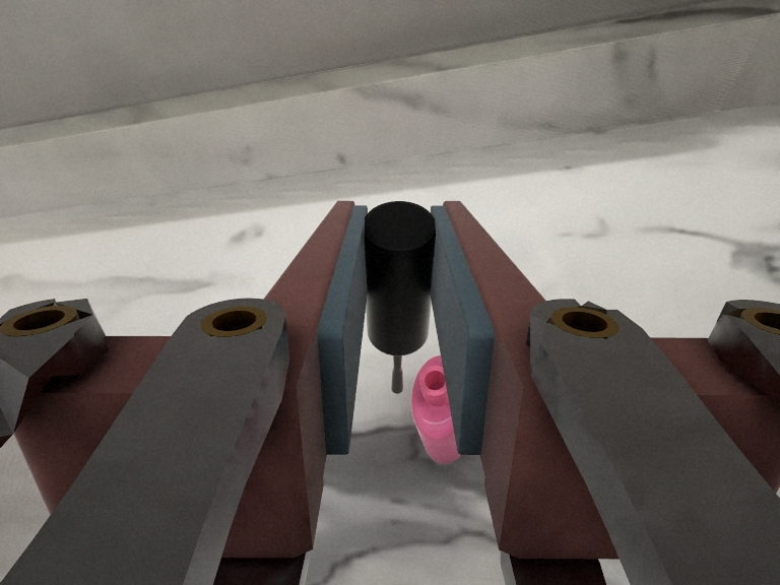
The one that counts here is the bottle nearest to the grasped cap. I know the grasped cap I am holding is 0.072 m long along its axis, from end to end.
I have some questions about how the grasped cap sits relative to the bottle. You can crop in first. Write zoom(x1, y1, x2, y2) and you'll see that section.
zoom(330, 300, 470, 440)
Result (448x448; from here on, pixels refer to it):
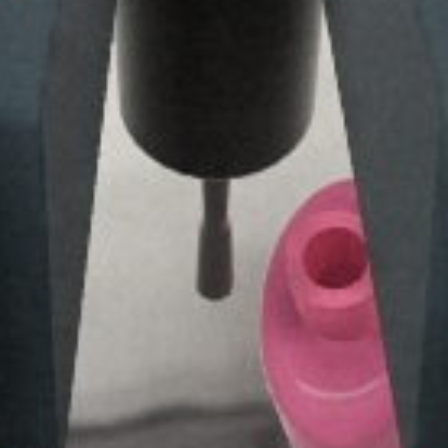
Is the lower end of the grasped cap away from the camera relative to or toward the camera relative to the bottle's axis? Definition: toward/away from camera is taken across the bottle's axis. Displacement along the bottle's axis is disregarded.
Toward
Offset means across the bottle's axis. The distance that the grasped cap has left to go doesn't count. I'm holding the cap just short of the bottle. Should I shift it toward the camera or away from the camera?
I should shift it away from the camera.
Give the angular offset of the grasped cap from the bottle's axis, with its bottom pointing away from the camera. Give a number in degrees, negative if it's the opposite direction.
-3.1
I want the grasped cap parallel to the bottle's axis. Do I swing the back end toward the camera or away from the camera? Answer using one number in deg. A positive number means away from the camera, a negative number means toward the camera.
-3.1
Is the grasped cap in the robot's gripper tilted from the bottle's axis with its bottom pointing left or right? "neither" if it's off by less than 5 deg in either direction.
Left
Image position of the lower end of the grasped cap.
[214, 283]
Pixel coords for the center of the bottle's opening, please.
[335, 258]
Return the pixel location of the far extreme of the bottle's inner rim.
[323, 229]
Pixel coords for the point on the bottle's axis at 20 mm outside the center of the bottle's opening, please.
[314, 179]
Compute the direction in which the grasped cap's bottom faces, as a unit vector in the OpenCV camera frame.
[0.01, 0.63, 0.77]
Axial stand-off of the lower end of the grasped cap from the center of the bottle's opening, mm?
8.0 mm
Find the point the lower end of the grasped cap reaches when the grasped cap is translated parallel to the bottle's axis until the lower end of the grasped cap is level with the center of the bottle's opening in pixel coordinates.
[227, 310]
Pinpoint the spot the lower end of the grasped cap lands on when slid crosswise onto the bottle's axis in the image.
[327, 228]
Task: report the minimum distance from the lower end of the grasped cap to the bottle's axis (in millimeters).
12.9
